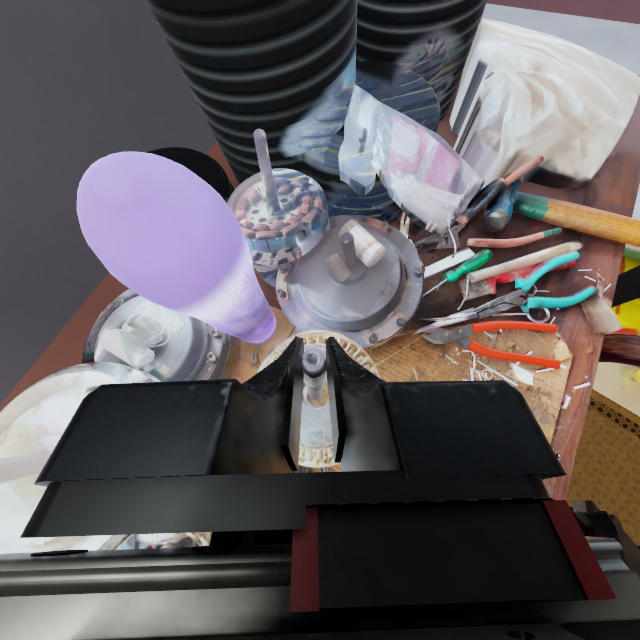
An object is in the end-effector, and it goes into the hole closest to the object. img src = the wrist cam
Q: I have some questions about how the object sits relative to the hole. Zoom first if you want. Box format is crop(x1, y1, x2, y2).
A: crop(280, 340, 380, 440)
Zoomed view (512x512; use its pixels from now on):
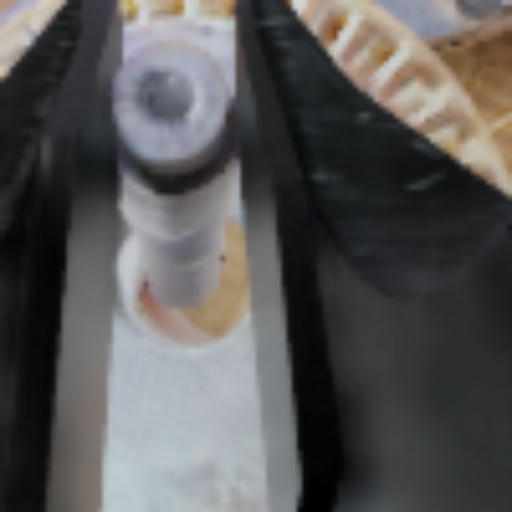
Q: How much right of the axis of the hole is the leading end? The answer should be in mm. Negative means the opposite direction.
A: 0
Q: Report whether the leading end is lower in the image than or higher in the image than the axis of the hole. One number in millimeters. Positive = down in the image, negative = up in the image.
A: 0
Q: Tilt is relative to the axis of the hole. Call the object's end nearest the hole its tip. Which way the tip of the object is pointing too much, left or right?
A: It points too much to the left.
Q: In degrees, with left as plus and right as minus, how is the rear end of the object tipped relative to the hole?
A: -6.1°
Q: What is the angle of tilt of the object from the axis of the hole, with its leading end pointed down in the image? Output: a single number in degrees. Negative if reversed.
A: +7.3
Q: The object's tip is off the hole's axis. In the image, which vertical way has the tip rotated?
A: Down
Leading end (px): (182, 270)
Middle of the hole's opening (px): (185, 273)
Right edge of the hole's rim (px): (258, 273)
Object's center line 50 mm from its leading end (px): (179, 219)
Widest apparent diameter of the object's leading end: 78 px
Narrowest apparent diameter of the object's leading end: 75 px
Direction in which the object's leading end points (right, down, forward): [0.00, 0.42, 0.91]
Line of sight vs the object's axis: 8.5°
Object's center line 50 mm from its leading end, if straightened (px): (142, 263)
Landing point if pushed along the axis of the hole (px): (185, 271)
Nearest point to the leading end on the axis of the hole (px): (182, 272)
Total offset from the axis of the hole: 0 mm
